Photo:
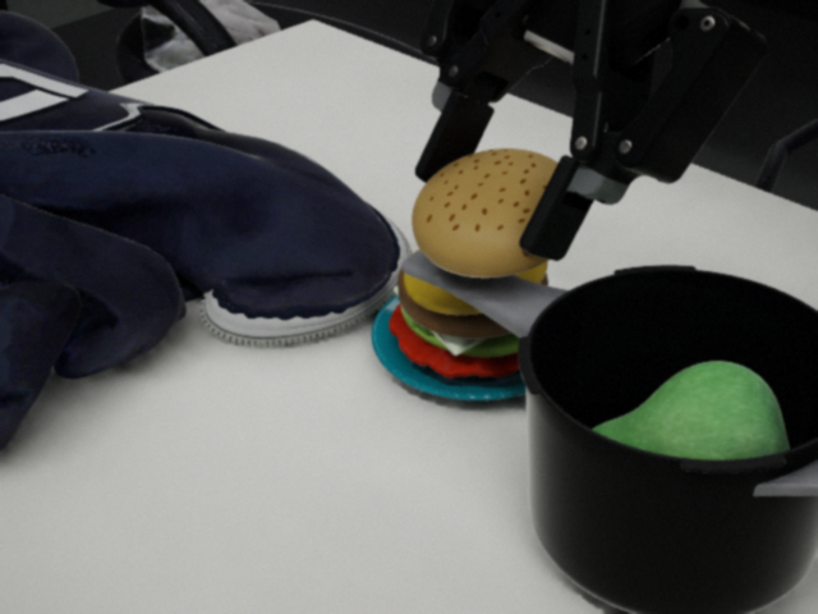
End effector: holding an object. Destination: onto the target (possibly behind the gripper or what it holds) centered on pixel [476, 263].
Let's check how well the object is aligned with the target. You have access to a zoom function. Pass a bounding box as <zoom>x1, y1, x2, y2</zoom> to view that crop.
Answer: <zoom>260, 170, 660, 570</zoom>
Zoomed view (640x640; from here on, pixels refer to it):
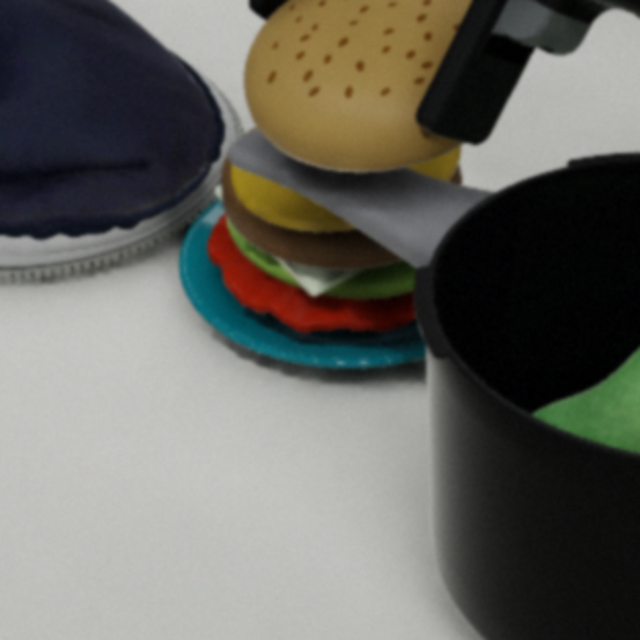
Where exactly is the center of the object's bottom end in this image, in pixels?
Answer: (381, 82)
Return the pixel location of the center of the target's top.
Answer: (346, 149)
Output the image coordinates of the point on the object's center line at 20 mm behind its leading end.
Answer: (370, 19)
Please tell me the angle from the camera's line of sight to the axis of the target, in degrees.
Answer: 57 degrees
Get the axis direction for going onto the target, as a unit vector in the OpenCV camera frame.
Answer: [0.03, 0.82, 0.58]
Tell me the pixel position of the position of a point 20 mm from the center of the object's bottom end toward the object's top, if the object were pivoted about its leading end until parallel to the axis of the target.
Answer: (383, 11)
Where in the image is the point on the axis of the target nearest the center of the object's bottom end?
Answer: (348, 0)
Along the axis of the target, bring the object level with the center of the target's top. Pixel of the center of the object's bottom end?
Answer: (378, 237)
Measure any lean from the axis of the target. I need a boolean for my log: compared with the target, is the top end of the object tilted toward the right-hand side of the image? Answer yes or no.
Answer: no
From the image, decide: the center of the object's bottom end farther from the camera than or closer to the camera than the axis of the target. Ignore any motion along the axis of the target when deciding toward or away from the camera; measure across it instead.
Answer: closer
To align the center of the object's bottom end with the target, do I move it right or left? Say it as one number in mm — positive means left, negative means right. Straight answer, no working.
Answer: 9.0
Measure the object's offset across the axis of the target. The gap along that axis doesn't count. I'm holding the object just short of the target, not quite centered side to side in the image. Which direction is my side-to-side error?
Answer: Rightward.
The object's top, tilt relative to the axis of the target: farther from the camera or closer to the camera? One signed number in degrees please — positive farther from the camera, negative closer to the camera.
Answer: -10
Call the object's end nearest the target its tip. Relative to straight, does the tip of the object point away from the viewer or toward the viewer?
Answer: away
